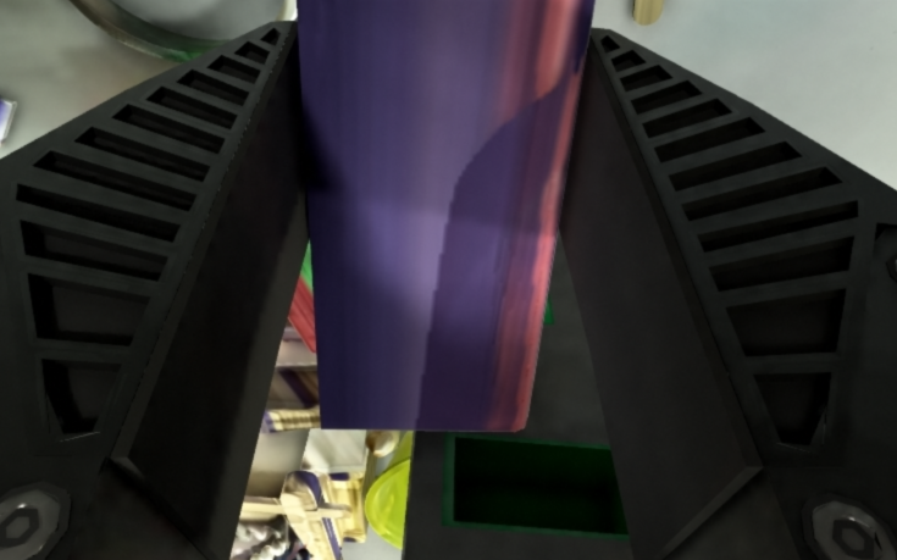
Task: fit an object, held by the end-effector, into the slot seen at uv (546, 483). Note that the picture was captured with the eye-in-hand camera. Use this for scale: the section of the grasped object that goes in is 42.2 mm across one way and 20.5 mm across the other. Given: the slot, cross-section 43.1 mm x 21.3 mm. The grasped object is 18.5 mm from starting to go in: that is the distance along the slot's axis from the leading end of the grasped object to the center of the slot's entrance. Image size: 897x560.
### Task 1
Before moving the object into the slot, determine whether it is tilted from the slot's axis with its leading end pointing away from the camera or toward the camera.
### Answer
toward
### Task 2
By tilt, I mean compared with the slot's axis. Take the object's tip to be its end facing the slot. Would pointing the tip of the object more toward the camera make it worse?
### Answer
Yes
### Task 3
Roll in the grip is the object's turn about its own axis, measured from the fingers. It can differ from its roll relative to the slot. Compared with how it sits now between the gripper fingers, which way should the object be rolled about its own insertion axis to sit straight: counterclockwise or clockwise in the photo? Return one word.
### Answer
clockwise
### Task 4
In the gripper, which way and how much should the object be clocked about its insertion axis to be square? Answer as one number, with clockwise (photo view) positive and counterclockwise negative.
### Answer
3°
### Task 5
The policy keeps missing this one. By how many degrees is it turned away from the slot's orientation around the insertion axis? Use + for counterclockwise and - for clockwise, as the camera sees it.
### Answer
5°
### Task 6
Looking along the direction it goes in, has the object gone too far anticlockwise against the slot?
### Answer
Yes
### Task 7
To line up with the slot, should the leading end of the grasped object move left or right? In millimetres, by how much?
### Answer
right, 31 mm
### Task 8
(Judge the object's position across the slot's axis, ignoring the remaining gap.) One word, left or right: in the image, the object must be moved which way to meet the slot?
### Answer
right
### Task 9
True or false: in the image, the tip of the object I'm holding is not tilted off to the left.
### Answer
True
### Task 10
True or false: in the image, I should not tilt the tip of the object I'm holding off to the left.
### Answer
False
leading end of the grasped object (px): (423, 402)
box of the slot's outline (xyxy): [453, 437, 650, 536]
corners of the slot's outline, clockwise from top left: (455, 437), (628, 451), (650, 536), (453, 520)
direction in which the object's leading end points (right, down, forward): [-0.05, 0.84, 0.54]
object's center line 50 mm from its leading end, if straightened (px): (440, 207)
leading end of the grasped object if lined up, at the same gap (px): (563, 437)
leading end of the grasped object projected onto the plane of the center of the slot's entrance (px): (419, 450)
